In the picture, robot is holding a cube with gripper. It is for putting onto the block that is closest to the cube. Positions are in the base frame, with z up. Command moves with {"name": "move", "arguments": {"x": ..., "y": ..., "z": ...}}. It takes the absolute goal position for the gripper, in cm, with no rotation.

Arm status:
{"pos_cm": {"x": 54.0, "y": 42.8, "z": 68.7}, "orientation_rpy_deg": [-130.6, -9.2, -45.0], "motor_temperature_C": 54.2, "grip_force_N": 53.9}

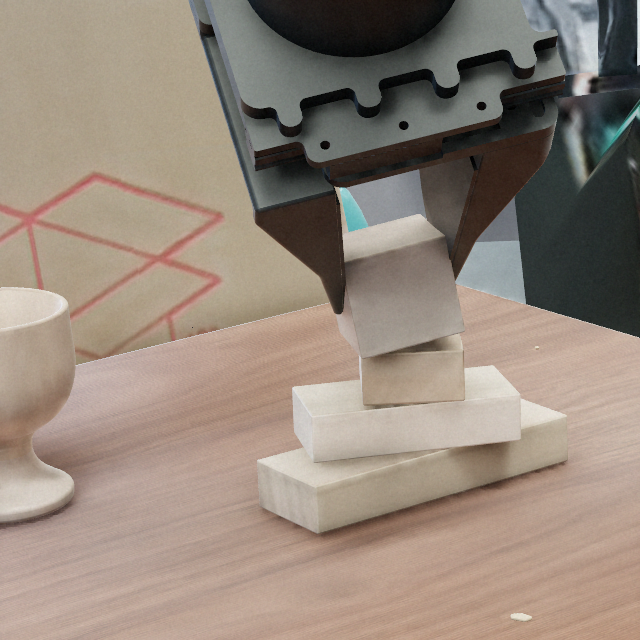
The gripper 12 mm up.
{"name": "move", "arguments": {"x": 54.0, "y": 42.8, "z": 69.9}}
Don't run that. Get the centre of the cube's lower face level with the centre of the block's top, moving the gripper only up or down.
{"name": "move", "arguments": {"x": 54.0, "y": 42.8, "z": 68.4}}
